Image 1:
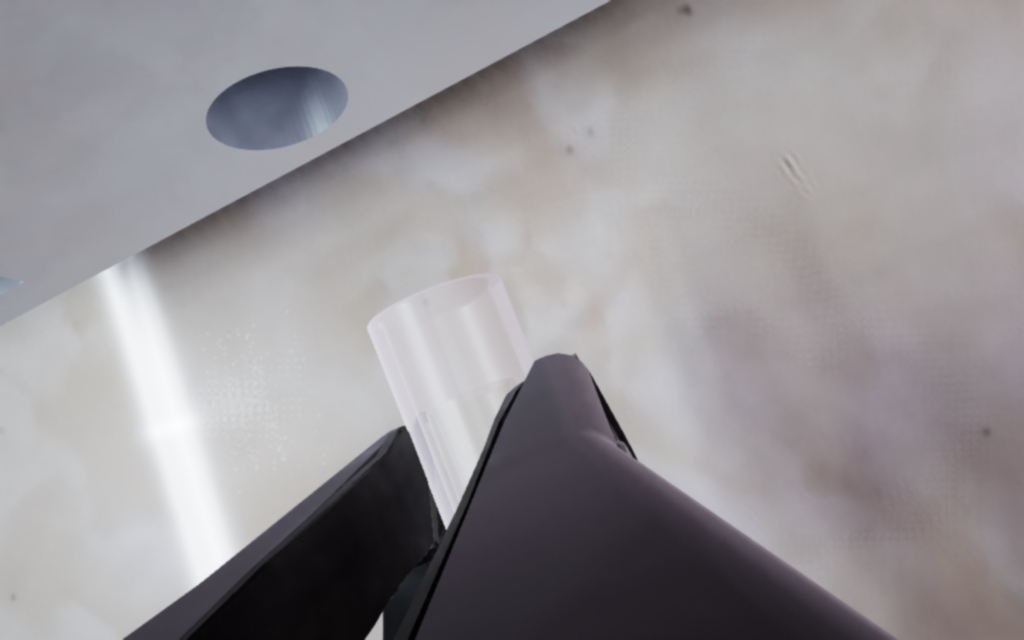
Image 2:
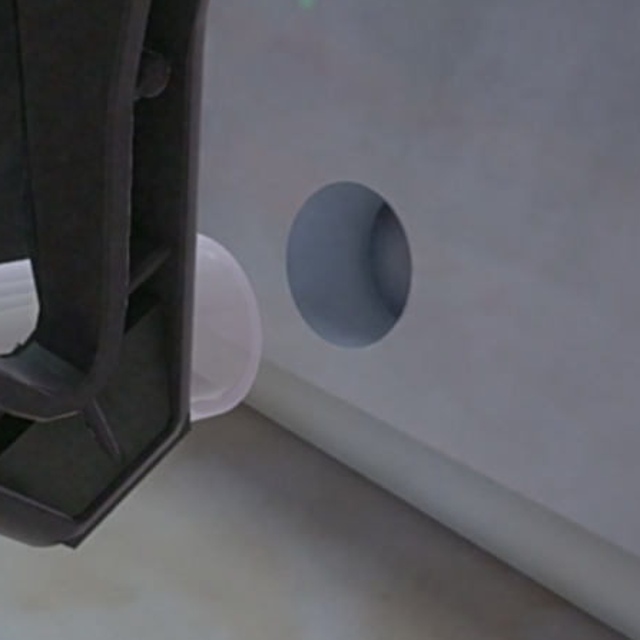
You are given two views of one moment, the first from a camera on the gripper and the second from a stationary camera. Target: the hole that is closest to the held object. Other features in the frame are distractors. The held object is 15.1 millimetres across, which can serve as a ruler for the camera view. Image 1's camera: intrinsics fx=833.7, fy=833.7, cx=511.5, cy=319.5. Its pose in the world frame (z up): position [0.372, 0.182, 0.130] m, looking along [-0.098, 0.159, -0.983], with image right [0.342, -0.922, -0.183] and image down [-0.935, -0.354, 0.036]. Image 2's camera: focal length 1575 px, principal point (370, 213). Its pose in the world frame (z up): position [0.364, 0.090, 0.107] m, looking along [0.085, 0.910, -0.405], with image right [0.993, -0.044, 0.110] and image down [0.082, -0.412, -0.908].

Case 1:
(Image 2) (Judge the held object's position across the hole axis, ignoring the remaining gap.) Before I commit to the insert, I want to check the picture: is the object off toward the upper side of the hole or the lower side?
It's off toward the lower side in the picture.

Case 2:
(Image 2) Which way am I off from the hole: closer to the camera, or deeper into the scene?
Closer to the camera.

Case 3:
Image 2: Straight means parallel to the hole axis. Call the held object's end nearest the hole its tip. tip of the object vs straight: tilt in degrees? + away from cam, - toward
-2°

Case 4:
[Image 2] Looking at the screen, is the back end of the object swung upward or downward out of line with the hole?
downward

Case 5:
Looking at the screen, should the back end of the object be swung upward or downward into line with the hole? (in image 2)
upward
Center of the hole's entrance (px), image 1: (279, 111)
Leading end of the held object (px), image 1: (434, 302)
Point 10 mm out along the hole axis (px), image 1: (303, 184)
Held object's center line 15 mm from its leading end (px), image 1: (486, 434)
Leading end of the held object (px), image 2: (197, 323)
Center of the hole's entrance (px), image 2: (346, 265)
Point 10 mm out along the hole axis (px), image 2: (277, 272)
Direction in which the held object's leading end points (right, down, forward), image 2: [0.66, -0.11, 0.74]
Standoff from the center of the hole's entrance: 29.8 mm
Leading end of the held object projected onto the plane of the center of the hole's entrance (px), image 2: (423, 293)
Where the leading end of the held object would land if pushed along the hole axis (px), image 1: (348, 68)

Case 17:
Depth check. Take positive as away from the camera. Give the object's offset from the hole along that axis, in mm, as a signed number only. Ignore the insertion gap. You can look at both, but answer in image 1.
-4.2

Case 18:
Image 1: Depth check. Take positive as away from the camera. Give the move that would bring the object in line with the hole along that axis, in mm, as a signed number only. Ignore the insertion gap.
+4.2

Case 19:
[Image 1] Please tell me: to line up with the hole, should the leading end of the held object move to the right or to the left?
Left

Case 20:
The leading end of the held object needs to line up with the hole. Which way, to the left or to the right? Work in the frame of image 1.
Left
